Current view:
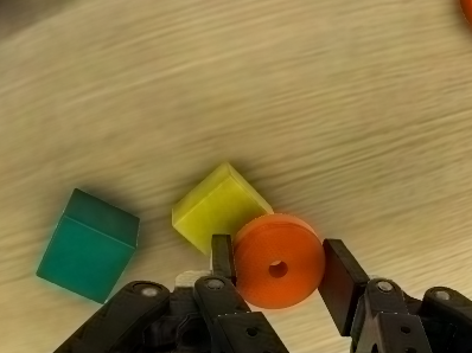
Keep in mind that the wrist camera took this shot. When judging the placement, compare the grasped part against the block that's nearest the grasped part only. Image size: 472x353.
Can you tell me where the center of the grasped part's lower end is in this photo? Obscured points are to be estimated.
(274, 256)

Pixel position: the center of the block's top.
(226, 225)

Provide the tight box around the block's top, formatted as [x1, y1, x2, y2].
[170, 174, 280, 271]

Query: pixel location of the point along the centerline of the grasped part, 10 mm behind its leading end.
(278, 268)

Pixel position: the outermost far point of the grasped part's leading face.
(284, 295)

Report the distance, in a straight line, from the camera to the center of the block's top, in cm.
17.7 cm

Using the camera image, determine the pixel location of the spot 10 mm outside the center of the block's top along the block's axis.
(229, 238)

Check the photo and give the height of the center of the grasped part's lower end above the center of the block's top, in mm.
12

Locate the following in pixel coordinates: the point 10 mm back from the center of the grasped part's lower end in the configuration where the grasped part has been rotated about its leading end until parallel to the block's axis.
(279, 271)

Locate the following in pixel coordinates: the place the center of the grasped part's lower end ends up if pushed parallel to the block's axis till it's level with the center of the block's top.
(269, 241)

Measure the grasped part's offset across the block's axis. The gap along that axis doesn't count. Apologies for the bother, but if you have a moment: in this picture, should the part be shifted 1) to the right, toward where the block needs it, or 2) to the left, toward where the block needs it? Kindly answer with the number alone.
2

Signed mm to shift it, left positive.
15 mm

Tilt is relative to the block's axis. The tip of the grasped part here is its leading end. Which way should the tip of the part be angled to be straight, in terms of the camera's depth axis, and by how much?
Toward the camera, 7.3°

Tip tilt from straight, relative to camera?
7.3° away from the camera.

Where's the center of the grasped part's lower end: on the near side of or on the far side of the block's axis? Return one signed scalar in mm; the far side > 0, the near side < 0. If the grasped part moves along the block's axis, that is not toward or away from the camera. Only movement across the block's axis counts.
13

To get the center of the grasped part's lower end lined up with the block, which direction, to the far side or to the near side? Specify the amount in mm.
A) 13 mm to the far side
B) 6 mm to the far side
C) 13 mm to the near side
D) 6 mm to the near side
C
